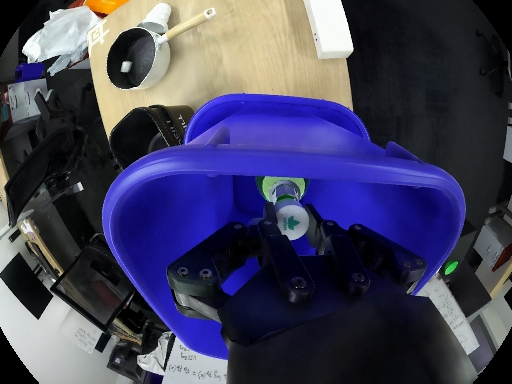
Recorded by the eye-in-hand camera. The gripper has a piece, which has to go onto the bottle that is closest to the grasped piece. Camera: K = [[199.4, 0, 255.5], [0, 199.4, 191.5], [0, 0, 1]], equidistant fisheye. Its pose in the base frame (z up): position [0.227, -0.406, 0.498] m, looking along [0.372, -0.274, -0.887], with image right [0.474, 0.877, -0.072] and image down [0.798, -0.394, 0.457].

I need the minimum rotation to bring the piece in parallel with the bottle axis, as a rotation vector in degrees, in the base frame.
[11, 12, 0]

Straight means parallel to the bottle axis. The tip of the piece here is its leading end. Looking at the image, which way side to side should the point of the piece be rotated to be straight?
Right

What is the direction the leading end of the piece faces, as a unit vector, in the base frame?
[0.20, -0.19, -0.96]

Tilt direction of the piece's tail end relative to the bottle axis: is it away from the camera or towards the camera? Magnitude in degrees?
Towards, 15 deg

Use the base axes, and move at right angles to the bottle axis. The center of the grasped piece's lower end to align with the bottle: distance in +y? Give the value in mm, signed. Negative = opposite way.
0.6

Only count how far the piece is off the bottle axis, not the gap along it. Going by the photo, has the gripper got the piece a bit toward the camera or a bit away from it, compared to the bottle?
A bit away from the camera, 2.3 mm.

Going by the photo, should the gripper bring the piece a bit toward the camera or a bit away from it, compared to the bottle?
A bit toward the camera, 2.3 mm.

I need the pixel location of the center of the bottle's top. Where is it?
[286, 204]

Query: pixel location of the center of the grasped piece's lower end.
[287, 214]

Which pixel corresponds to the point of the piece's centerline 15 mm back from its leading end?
[290, 220]

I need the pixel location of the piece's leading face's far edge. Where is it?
[289, 230]

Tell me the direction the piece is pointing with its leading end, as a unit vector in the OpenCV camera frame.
[0.00, -0.20, 0.98]

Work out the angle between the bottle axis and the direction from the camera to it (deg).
31 deg

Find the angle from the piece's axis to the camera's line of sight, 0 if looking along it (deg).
20 deg

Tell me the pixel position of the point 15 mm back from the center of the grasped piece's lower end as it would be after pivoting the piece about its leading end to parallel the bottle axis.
[288, 225]

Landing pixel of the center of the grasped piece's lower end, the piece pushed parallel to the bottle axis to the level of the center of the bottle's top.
[286, 206]

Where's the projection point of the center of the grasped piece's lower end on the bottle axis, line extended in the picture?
[286, 212]
